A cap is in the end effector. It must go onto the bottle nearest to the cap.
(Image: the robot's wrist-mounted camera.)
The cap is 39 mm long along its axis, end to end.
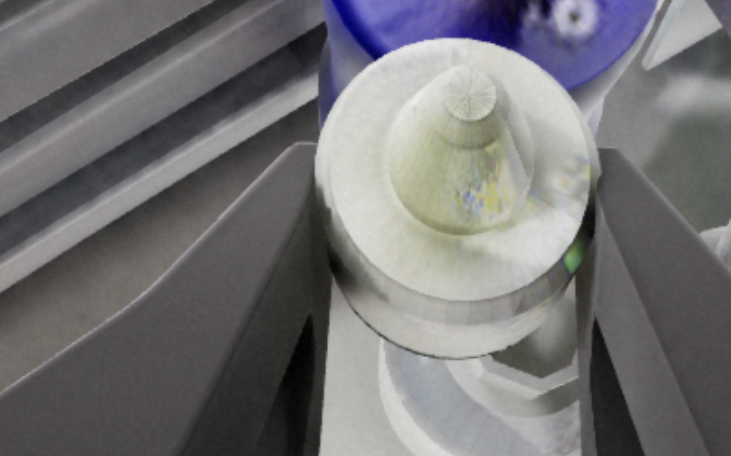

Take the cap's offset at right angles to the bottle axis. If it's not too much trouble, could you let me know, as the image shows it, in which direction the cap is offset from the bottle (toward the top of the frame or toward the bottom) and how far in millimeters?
Toward the top of the frame, 2.8 mm
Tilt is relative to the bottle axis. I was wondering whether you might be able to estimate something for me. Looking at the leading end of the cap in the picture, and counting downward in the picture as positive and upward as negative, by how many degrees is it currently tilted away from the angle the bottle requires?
+5°
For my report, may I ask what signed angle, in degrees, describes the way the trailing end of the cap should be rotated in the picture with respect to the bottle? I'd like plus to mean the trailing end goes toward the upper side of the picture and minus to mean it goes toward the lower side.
-5°
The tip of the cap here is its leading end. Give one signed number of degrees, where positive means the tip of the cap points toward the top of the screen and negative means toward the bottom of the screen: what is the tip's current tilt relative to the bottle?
-5
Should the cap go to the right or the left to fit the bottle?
It should go to the right.
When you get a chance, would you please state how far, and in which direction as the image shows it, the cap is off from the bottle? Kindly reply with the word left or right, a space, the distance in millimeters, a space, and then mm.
left 11.3 mm
